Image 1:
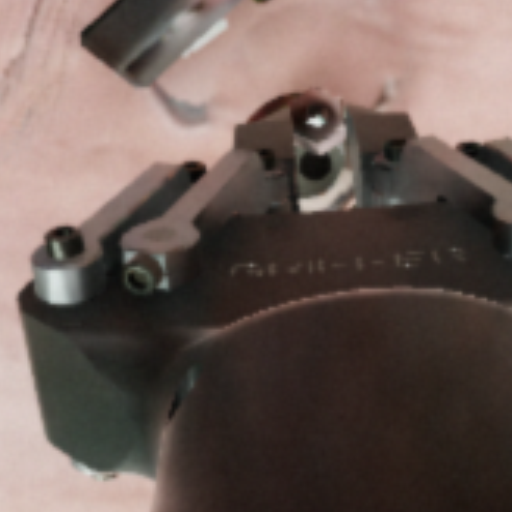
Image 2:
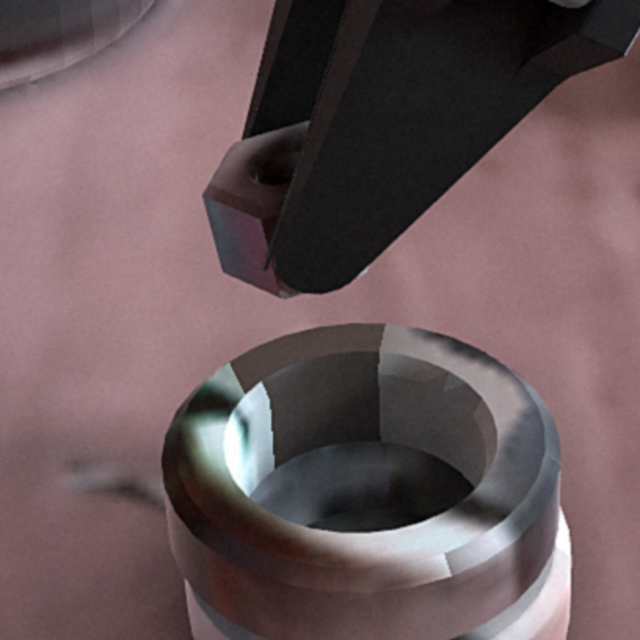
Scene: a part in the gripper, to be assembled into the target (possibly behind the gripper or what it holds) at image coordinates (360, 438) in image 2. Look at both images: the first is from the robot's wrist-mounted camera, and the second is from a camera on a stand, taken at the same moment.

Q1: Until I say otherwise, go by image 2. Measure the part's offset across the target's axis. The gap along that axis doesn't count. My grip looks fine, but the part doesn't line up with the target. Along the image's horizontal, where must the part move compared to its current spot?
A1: To the right of it.
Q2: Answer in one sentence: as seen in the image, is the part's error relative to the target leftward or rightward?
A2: Its error is leftward.
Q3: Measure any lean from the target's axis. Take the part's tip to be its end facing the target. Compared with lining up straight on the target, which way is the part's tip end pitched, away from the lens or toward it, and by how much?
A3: Toward the lens, 4°
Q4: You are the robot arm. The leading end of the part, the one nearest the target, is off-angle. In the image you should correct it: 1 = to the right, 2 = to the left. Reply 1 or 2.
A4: 2
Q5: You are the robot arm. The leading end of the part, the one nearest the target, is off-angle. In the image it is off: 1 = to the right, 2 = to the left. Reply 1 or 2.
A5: 1
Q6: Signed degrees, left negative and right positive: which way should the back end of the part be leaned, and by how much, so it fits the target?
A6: +9°
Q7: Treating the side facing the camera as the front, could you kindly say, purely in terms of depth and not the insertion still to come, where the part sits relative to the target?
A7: Behind it
